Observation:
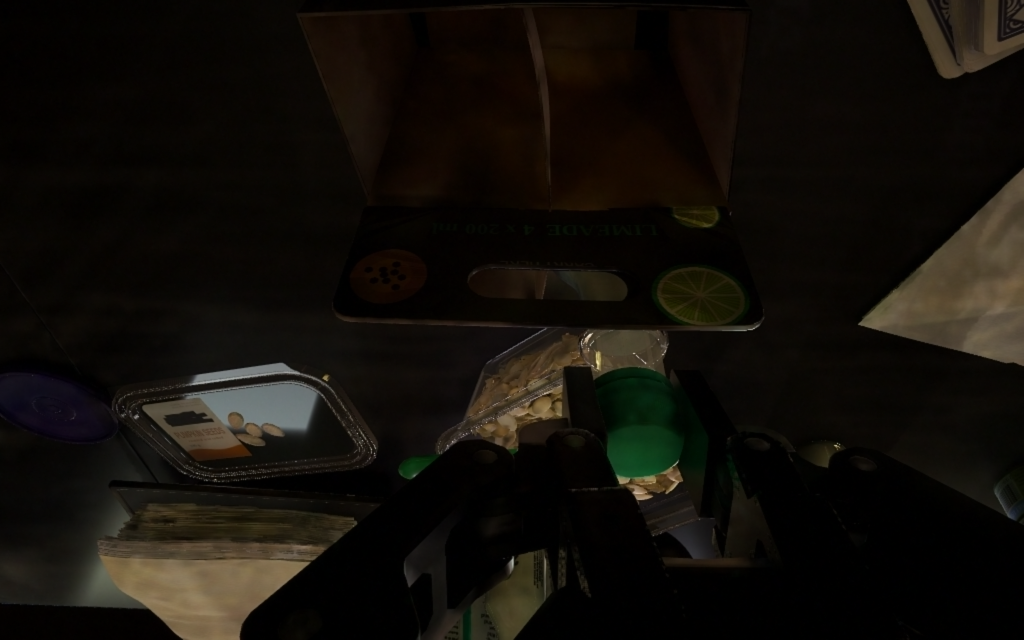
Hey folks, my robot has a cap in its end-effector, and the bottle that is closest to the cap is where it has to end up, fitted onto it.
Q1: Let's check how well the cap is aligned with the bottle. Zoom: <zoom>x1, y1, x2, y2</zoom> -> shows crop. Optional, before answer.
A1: <zoom>540, 310, 710, 480</zoom>
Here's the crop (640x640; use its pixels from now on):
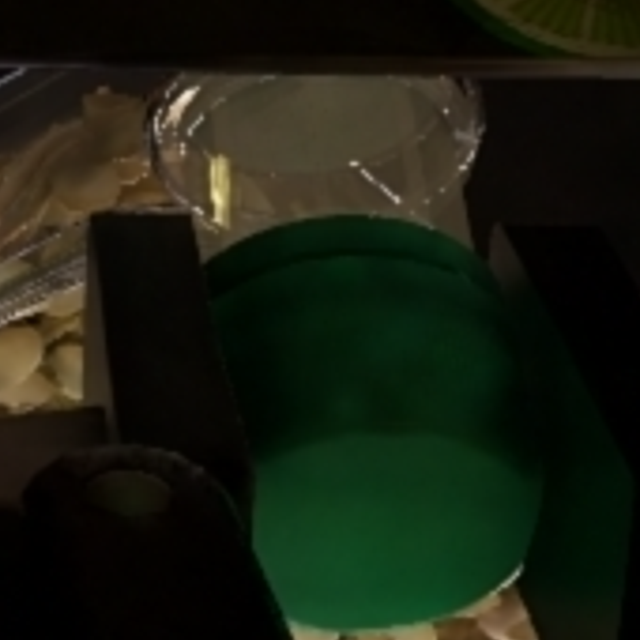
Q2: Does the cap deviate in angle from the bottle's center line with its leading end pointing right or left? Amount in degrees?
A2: Left, 1.3°
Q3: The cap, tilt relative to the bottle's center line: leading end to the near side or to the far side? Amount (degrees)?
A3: Far side, 3.5°
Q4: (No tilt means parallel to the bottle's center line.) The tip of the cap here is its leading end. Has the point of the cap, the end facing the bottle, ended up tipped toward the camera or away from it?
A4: Away from it
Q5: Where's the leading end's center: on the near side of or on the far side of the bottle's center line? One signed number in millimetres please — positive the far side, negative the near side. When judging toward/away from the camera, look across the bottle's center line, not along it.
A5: -2
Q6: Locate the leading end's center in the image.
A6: [333, 330]
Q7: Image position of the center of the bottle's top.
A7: [334, 296]
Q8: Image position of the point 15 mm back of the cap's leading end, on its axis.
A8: [359, 497]
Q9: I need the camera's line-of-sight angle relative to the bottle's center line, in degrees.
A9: 52.6°
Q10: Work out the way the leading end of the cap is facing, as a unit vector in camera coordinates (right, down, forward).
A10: [0.02, -0.67, 0.74]
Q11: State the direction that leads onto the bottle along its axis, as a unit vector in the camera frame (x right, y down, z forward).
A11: [0.03, -0.72, 0.70]
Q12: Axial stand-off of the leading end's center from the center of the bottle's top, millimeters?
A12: 4 mm
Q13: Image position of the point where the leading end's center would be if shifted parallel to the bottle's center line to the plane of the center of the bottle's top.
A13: [327, 282]
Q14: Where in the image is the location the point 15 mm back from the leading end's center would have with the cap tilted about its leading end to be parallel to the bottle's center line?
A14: [355, 506]
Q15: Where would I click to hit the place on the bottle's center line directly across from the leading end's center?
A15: [341, 344]
